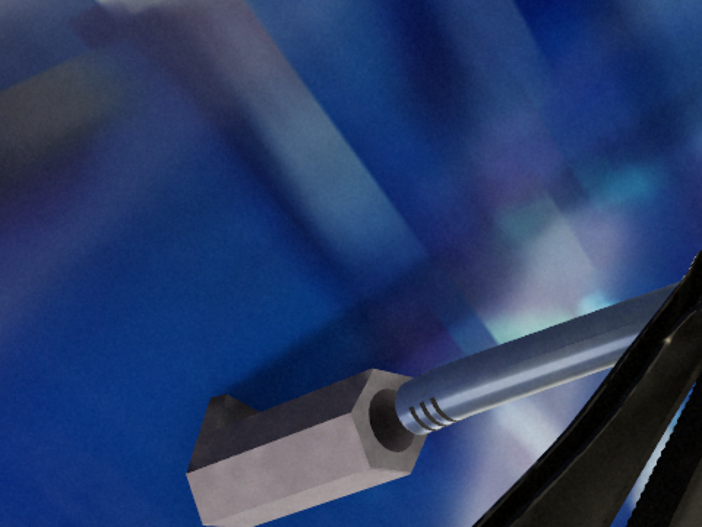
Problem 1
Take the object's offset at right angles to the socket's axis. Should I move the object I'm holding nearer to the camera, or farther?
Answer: I should move it farther.

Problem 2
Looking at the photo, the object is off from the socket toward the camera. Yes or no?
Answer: Yes
